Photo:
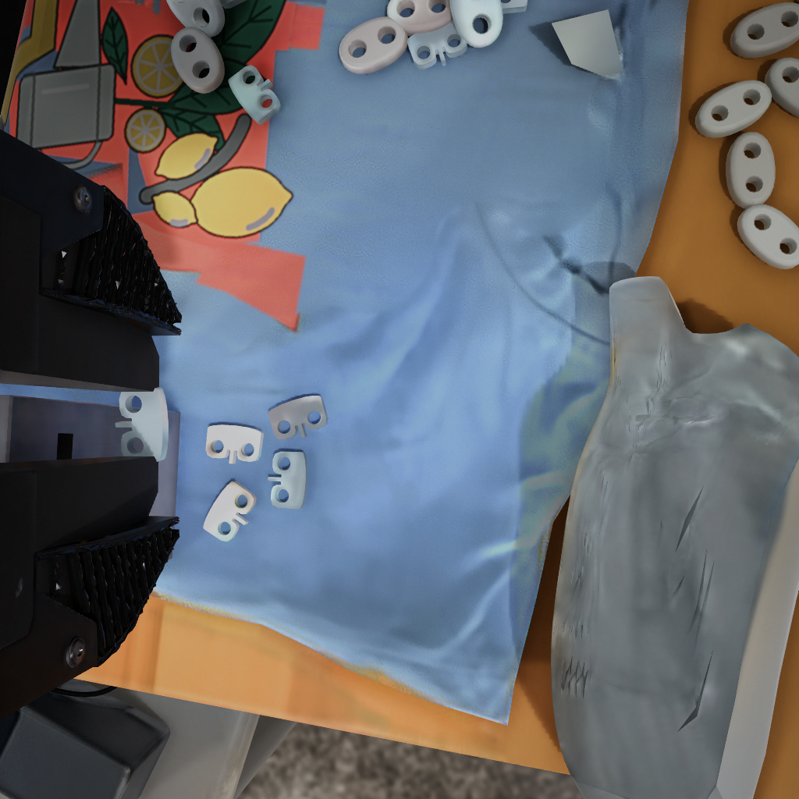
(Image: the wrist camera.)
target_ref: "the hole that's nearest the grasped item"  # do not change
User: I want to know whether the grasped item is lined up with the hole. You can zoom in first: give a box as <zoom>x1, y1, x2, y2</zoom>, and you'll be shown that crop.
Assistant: <zoom>0, 240, 340, 580</zoom>
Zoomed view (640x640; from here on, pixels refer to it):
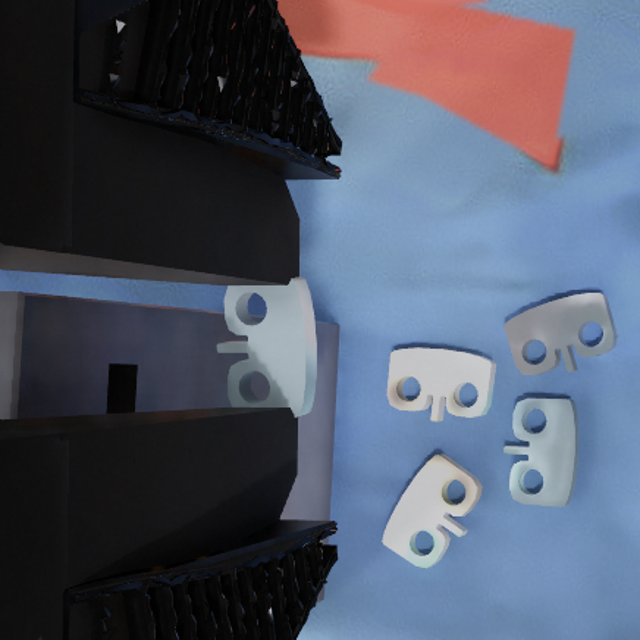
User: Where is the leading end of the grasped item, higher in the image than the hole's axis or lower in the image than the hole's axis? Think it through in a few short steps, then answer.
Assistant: Leading end at (222, 346), hole at (118, 446)
Gap along the axis ≈ 11.8 mm
Pushed straight in, it lands at (138, 343)
Its miss has a component of 104.4 px toward the top of the picture
Scale that way ≈ 7.69 px/mm
Offset = 104.4 / 7.69 = 13.6 mm
=> higher
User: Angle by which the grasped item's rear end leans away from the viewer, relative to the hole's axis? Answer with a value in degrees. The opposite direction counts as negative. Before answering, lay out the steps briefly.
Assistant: If it were straight, the grasped item would be seen about 63° from end-on
It's seen about 62° from end-on
Its rear end leans 63 - 62 = 1° toward the viewer, so its leading end points away from the viewer
=> -1
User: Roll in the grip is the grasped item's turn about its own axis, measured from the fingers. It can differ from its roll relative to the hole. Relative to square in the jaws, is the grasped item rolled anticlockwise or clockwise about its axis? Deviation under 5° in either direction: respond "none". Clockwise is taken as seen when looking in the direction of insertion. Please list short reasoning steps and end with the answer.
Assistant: Across its leading end, its midline runs from (220, 293) to (225, 398)
Square in the fingers, that would run from (223, 293) to (222, 399)
So it's rolled about 7° anticlockwise
=> anticlockwise
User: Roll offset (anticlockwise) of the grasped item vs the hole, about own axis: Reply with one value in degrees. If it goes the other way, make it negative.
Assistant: 8
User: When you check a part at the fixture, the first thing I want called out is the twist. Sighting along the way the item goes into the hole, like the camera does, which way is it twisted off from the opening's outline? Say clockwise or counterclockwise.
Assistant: counterclockwise
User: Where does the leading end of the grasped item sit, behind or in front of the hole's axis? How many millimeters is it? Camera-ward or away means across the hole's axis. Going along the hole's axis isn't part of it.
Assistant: behind, 3.0 mm
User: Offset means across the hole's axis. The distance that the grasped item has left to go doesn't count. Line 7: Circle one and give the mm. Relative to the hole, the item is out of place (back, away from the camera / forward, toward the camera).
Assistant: Back, away from the camera, 3.0 mm
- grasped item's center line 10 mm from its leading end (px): (294, 346)
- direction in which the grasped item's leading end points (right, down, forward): [-0.99, 0.00, 0.16]
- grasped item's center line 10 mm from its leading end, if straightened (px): (295, 349)
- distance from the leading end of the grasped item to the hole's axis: 13.9 mm
